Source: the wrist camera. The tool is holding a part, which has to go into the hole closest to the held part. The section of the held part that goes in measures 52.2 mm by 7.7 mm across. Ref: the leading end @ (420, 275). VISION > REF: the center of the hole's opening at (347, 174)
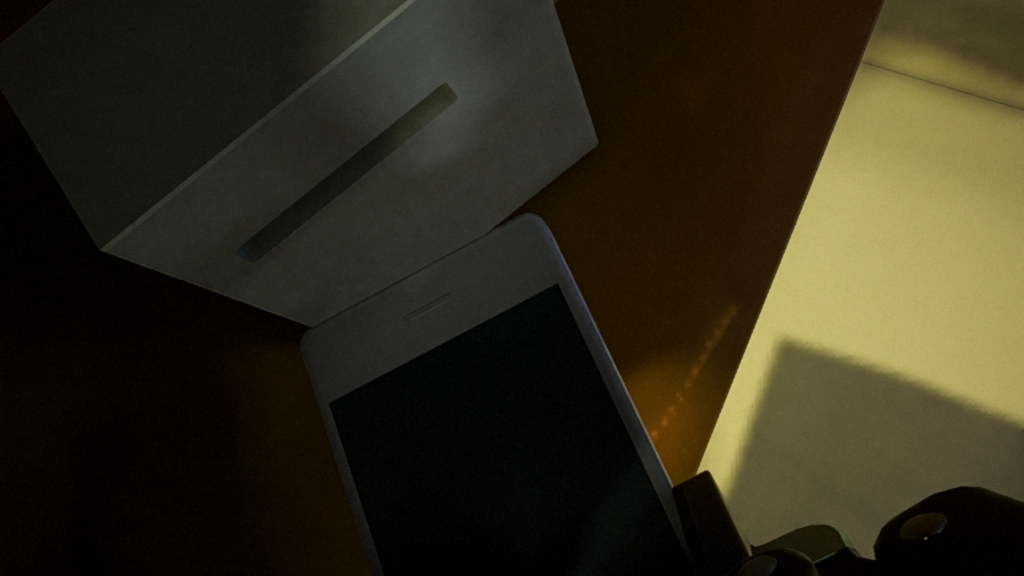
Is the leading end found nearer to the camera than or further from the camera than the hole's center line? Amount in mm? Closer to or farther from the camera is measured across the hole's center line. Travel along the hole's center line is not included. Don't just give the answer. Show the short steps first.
Leading end at (420, 275), hole at (347, 174)
Gap along the axis ≈ 26.3 mm
Pushed straight in, it lands at (347, 175)
Its miss has a component of 0.6 px further from the camera
Scale that way ≈ 2.4 px/mm
Offset = 0.6 / 2.4 = 0.2 mm
Answer: 0.2 mm further
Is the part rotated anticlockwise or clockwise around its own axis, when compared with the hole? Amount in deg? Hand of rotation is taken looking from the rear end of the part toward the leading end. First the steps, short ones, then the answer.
Across its leading end, its midline runs from (307, 335) to (538, 214)
Matched to the hole, that would run from (307, 335) to (538, 214)
So it's rolled about 0°
Answer: 0°
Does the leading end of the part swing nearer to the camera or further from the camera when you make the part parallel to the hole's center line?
Nearer
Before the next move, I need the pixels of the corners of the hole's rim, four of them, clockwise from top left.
(231, 253), (446, 80), (458, 98), (253, 263)
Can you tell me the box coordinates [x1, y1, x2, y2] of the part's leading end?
[297, 206, 543, 340]
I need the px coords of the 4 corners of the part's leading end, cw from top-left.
(297, 329), (532, 206), (543, 222), (316, 340)
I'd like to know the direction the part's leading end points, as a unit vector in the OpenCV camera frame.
[-0.37, -0.83, 0.42]
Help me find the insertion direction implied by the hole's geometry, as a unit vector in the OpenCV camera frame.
[-0.59, -0.76, 0.28]
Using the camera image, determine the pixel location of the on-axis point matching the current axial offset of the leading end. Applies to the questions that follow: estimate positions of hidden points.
(421, 275)
